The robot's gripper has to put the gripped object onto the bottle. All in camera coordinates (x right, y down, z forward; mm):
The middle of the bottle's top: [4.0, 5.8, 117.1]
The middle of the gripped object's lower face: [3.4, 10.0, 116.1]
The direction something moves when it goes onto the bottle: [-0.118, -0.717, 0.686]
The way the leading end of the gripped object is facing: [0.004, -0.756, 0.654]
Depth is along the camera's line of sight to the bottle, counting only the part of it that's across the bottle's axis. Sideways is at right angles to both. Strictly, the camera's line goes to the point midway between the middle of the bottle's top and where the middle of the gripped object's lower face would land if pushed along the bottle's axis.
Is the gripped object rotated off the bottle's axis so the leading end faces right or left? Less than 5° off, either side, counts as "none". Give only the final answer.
Right
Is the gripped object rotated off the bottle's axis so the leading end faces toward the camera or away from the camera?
Toward
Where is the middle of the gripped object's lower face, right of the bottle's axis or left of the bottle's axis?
Left
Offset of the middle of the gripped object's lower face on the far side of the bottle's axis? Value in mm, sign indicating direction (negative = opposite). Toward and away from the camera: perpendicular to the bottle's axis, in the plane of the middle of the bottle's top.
2.0
